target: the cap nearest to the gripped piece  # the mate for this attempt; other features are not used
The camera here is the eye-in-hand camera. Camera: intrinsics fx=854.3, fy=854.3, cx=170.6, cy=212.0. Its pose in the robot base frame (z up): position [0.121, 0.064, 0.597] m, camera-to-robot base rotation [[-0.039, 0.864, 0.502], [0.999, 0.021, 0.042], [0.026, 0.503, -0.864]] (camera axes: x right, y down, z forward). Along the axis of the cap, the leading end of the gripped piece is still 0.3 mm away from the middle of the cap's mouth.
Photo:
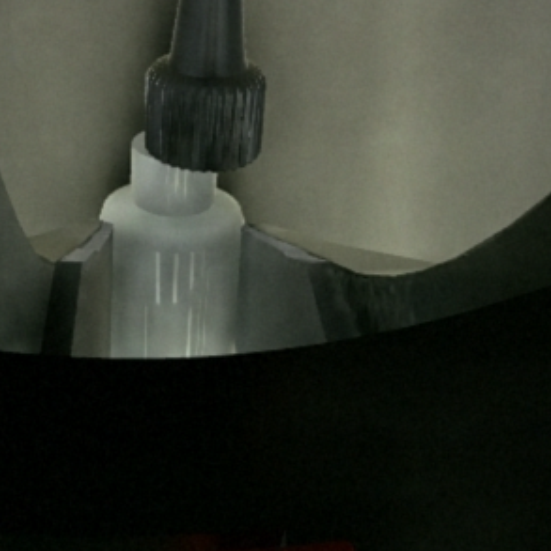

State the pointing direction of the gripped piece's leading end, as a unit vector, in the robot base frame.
[-1.00, 0.00, -0.04]

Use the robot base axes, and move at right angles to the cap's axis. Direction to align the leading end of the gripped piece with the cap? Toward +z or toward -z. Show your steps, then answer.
Move to the right ≈ 3.7 mm, along [0.00, 1.00, 0.07]
Move away from the viewer ≈ -1.7 mm, along [0.00, 0.07, -1.00]
z: 3.7 × 0.07 + -1.7 × -1.0 = 2.0 mm
So: +z

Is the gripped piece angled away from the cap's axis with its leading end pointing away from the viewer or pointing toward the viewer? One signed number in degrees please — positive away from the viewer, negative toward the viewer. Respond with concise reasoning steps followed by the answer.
Leading end at (175, 143)
30 mm back along its center line: (167, 323)
If it were straight, that would be at (167, 319)
The difference has a component of 3.8 px toward the viewer
At about 3.96 px/mm, that's 3.8 / 3.96 = 1.0 mm
Its rear end leans asin(1.0 / 30) = 2° that way, so its leading end points away from the viewer
So: 2

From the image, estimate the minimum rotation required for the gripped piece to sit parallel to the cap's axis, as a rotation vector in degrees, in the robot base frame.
[0, 2, 0]

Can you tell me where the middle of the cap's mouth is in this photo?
(202, 148)

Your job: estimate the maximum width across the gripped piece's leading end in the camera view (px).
87 px

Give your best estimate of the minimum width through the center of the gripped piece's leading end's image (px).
35 px

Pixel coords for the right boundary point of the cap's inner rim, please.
(250, 151)

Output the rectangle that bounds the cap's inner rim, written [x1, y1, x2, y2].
[155, 129, 249, 170]

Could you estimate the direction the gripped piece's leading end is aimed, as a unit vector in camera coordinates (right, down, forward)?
[0.04, -0.88, -0.47]

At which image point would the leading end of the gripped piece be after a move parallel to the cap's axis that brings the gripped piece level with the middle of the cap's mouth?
(175, 142)
